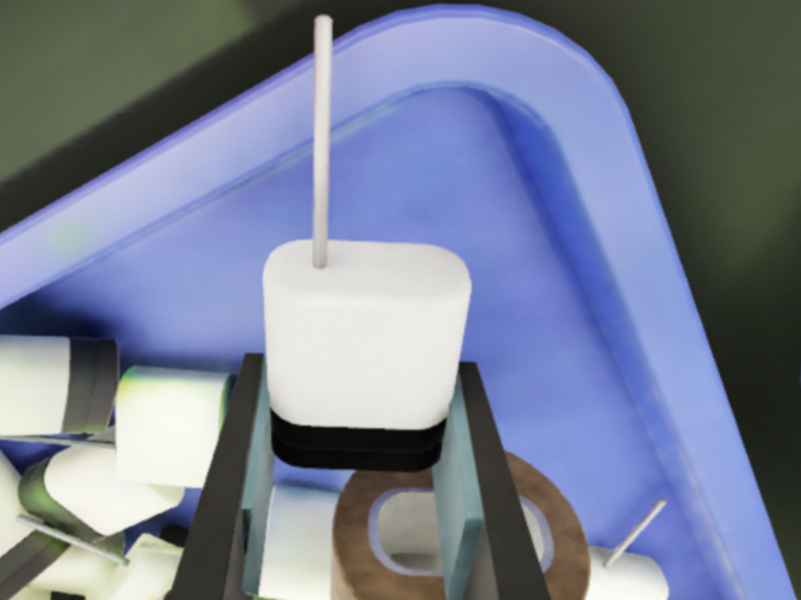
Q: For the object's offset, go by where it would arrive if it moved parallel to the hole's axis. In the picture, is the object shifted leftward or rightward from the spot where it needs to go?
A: It's shifted leftward.
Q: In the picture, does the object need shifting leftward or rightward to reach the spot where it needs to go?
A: It needs shifting rightward.
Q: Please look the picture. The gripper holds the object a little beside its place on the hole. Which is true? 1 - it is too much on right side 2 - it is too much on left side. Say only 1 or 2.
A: 2
